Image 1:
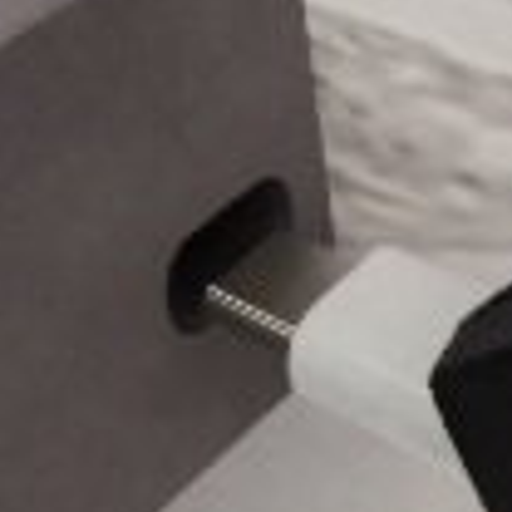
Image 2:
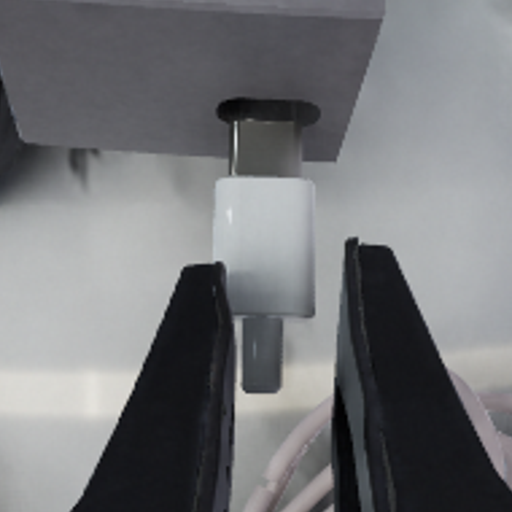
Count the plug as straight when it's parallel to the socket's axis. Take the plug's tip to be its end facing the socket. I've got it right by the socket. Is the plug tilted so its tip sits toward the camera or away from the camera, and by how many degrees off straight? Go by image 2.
Tip toward the camera, 7°
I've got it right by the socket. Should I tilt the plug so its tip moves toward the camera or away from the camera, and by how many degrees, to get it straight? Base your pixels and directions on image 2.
Tip away from the camera, 7°
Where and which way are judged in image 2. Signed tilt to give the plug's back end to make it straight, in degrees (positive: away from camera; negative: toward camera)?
-7°
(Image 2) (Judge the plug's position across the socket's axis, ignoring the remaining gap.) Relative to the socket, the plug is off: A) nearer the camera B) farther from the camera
B
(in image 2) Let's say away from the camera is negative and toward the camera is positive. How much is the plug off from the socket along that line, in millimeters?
-0.7 mm
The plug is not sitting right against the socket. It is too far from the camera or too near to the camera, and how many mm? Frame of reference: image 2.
Too far from the camera, by 0.7 mm.
